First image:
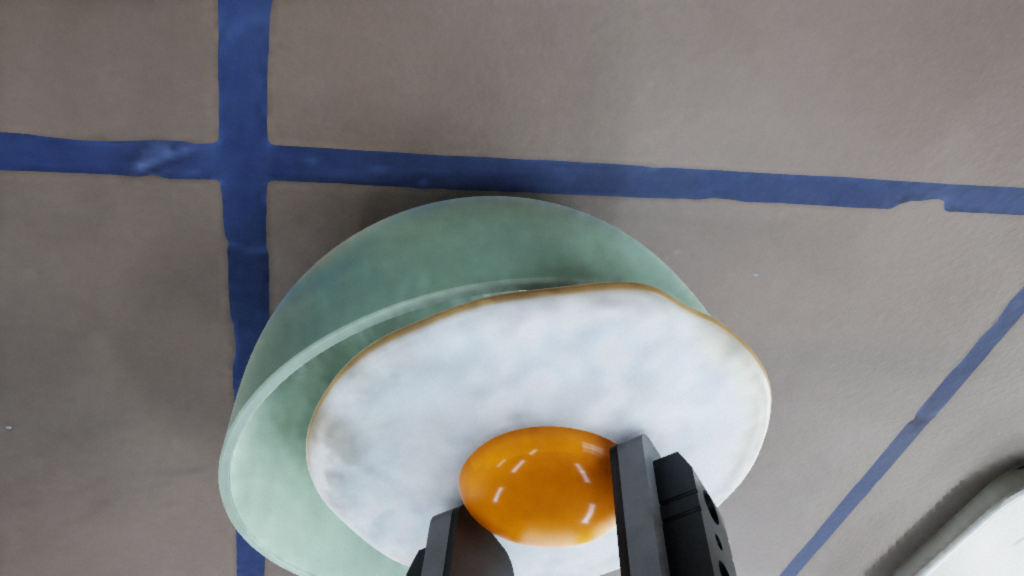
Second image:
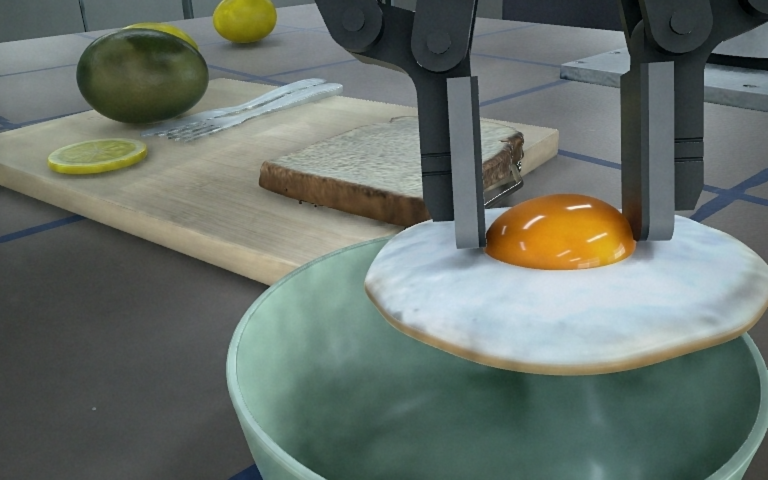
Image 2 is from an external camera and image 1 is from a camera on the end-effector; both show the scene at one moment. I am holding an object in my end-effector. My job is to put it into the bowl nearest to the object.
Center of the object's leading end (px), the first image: (547, 447)
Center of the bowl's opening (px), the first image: (496, 470)
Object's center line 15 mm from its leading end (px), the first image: (556, 510)
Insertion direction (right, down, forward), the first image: [-0.18, -0.70, 0.69]
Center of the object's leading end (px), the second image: (559, 278)
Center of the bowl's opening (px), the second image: (485, 331)
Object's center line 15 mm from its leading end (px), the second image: (560, 219)
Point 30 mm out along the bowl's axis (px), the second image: (490, 212)
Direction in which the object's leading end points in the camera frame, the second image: [0.08, 0.94, 0.33]
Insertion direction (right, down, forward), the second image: [0.03, 0.91, 0.42]
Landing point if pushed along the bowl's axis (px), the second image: (557, 308)
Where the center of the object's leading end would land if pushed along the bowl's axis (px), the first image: (539, 414)
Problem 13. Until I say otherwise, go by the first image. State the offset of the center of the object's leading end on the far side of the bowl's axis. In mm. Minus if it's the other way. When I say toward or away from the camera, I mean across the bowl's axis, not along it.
-17.3
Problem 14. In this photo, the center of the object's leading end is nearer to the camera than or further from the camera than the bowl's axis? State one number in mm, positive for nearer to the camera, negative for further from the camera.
+17.3
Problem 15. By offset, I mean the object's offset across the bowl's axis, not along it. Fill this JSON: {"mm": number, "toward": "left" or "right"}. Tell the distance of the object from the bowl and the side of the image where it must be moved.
{"mm": 11.9, "toward": "left"}
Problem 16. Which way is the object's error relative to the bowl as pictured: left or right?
Right
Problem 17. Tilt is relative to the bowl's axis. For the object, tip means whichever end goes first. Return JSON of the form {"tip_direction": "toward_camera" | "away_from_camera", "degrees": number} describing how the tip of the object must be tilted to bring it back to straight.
{"tip_direction": "toward_camera", "degrees": 3.6}
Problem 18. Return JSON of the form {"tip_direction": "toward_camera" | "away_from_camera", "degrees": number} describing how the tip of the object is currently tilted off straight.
{"tip_direction": "away_from_camera", "degrees": 3.6}
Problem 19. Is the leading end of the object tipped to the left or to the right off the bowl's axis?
Right
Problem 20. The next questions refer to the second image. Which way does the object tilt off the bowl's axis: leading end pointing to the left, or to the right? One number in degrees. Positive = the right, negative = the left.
+3.7
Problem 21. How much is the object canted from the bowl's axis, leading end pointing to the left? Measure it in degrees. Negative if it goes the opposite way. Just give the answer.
-3.7
